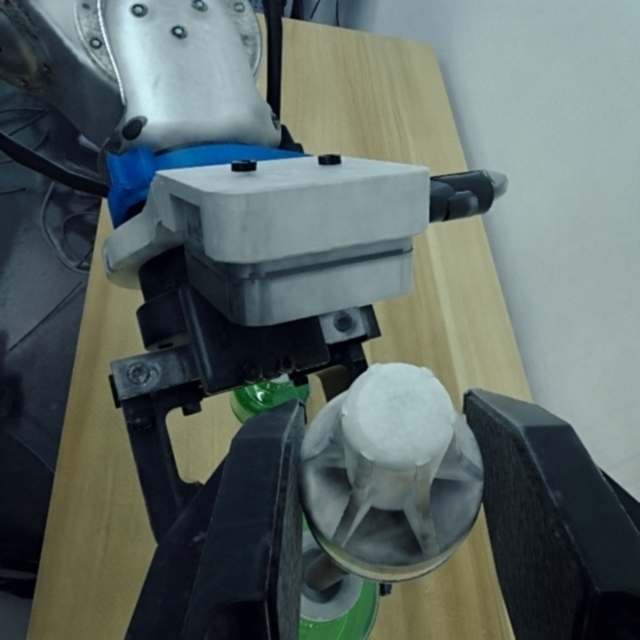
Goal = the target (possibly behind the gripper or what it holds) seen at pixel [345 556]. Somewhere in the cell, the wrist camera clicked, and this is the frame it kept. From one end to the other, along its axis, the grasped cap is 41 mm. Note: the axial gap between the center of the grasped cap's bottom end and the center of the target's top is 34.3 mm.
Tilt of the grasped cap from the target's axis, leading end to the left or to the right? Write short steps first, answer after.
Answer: Leading end at (385, 491)
30 mm back along its center line: (393, 440)
If it were straight, that would be at (459, 427)
The difference has a component of 63.6 px to the left
At about 7.75 px/mm, that's 63.6 / 7.75 = 8.2 mm
Its back end leans asin(8.2 / 30) = 16° that way, so its leading end points to the right
=> Right
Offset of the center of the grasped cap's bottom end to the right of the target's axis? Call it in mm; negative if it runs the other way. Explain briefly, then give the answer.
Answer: Leading end at (385, 491), target at (345, 556)
Gap along the axis ≈ 34.3 mm
Pushed straight on, it lands at (337, 533)
Its miss has a component of 7.2 px to the left
Scale that way ≈ 4.53 px/mm
Offset = 7.2 / 4.53 = 1.6 mm
=> -1.6
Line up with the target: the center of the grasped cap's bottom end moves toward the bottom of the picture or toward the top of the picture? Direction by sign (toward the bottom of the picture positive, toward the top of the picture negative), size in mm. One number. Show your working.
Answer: Leading end at (385, 491), target at (345, 556)
Gap along the axis ≈ 34.3 mm
Pushed straight on, it lands at (337, 533)
Its miss has a component of 22.5 px toward the top of the picture
Scale that way ≈ 4.92 px/mm
Offset = 22.5 / 4.92 = 4.6 mm
=> +4.6
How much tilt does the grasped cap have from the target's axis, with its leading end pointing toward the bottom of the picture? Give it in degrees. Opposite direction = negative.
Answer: -4
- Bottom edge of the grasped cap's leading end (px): (391, 583)
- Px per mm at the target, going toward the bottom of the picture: 5.0
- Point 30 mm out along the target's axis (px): (388, 526)
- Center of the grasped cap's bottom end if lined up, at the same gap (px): (396, 520)
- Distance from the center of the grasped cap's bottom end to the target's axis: 4.8 mm
